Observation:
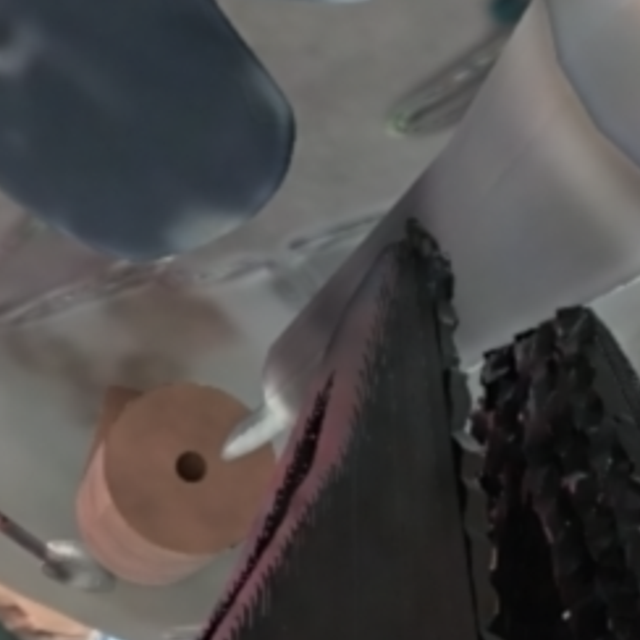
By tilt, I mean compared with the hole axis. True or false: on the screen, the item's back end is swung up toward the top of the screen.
False
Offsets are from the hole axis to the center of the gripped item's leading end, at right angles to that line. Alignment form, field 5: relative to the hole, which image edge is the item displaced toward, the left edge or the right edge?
Right edge
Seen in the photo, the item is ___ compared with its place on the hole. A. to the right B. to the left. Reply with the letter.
A
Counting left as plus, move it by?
3.8 mm
